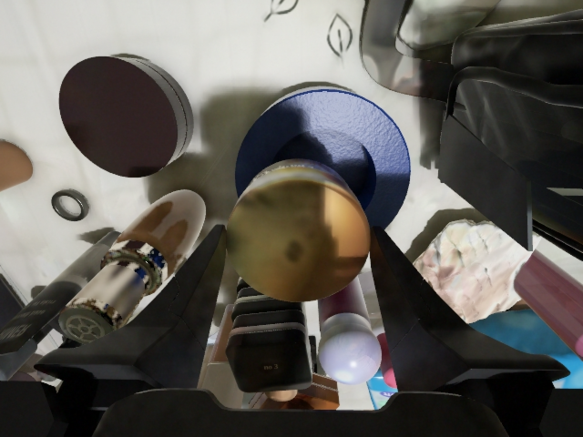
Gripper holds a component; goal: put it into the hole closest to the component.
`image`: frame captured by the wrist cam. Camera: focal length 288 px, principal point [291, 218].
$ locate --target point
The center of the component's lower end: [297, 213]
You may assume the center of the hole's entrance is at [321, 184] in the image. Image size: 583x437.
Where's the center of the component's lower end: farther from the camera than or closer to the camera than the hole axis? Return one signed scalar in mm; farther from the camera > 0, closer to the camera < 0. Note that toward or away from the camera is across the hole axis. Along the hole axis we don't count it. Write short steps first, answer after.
Leading end at [297, 213], hole at [321, 184]
Gap along the axis ≈ 24.8 mm
Pushed straight in, it lands at [298, 197]
Its miss has a component of 11.7 px farther from the camera
Scale that way ≈ 1.38 px/mm
Offset = 11.7 / 1.38 = 8.5 mm
So: 8.5
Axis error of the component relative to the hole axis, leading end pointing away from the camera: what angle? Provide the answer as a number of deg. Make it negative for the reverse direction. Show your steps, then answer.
Leading end at [297, 213]
30 mm back along its center line: [297, 238]
If it were straight, that would be at [297, 239]
The difference has a component of 1.6 px closer to the camera
At about 1.67 px/mm, that's 1.6 / 1.67 = 1.0 mm
Its back end leans asin(1.0 / 30) = 2° that way, so its leading end points farther from the camera
So: 2
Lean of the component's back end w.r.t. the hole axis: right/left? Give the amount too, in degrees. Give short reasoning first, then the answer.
Leading end at [297, 213]
30 mm back along its center line: [297, 238]
If it were straight, that would be at [297, 239]
The difference has a component of 0.5 px right
At about 1.95 px/mm, that's 0.5 / 1.95 = 0.3 mm
Its back end leans asin(0.3 / 30) = 1° that way, so its leading end points left
So: Right, 1°
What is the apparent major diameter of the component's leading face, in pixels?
113 px
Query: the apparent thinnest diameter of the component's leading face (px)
102 px
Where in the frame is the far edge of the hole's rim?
[323, 231]
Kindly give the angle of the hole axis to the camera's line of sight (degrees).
21°
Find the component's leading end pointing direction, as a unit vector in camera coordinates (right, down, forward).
[0.02, -0.43, 0.90]
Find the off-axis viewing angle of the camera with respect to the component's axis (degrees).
24°
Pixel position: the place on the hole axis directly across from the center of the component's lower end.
[324, 199]
